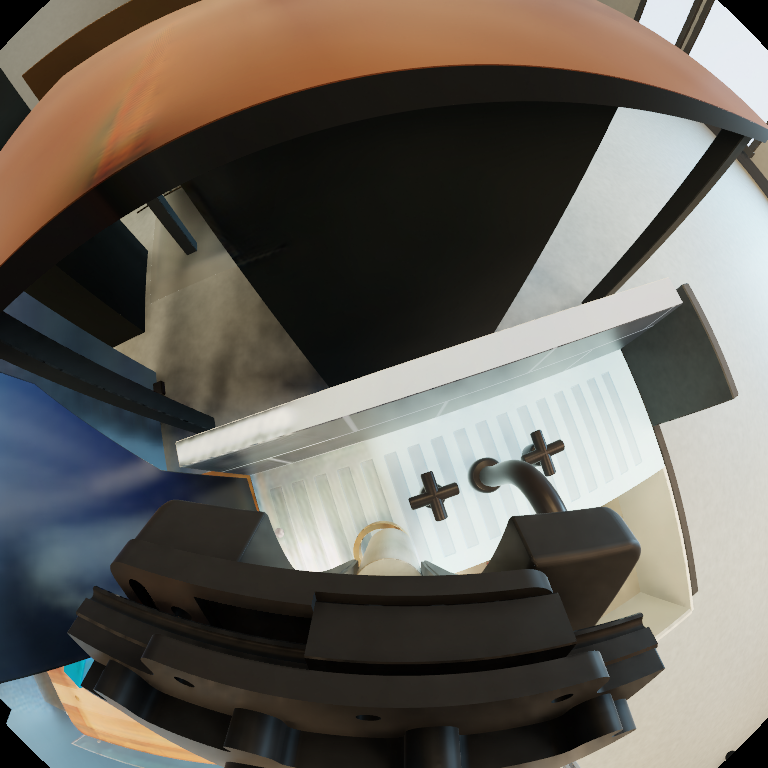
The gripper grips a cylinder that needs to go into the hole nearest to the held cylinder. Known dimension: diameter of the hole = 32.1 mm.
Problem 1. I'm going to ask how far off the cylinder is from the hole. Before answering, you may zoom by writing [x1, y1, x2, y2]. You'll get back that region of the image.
[330, 500, 430, 600]
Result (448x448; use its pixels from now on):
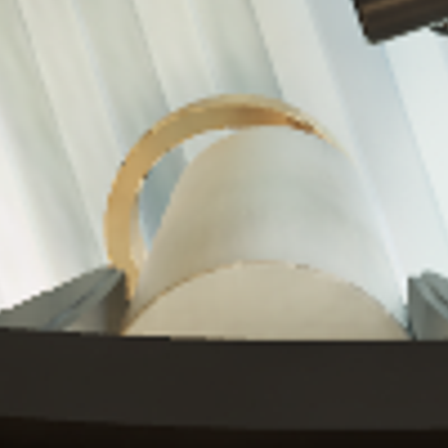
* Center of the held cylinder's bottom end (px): [270, 224]
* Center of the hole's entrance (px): [236, 231]
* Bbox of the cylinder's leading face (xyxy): [167, 125, 374, 320]
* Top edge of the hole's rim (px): [236, 128]
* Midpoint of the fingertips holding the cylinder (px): [255, 302]
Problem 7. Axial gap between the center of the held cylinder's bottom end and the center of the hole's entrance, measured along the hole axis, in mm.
Hard to tell from nearly end-on: probably 0 to 22 mm. A look from the side would help.
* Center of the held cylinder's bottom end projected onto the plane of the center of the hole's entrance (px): [271, 204]
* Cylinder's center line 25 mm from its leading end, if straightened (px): [268, 260]
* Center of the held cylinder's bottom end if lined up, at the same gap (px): [232, 252]
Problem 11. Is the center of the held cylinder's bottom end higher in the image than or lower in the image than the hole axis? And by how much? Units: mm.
4 mm higher
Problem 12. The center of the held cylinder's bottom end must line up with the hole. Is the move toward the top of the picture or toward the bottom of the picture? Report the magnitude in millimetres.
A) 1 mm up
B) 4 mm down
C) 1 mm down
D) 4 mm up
B
